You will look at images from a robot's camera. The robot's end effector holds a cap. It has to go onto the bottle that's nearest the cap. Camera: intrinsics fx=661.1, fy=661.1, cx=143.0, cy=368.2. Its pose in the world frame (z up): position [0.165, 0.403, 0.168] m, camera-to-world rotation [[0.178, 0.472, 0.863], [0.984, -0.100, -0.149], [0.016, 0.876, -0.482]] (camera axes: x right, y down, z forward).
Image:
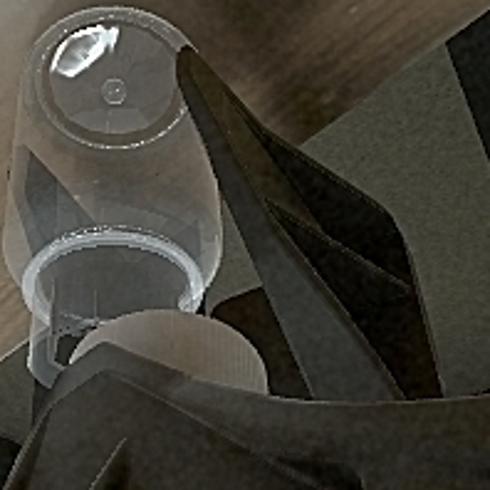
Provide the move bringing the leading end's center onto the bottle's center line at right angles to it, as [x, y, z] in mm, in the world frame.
[-1.3, -9.9, 0.0]
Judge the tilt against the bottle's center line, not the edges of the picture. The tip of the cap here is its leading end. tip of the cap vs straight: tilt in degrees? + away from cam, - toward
+16°
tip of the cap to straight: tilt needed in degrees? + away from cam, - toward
-16°
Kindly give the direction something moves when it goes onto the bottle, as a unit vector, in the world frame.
[0.00, 0.00, -1.00]
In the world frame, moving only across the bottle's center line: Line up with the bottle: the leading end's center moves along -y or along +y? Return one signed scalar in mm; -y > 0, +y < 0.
10
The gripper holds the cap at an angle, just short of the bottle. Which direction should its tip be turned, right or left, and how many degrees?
Left, 4 degrees
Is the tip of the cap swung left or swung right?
It's swung right.
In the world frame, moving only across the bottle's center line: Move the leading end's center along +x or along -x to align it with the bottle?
-x
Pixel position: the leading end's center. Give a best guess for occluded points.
(166, 385)
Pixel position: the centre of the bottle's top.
(112, 354)
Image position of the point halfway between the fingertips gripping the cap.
(164, 413)
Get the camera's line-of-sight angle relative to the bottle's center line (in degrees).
60°
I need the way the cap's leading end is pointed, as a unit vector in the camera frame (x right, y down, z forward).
[0.06, -0.70, 0.71]
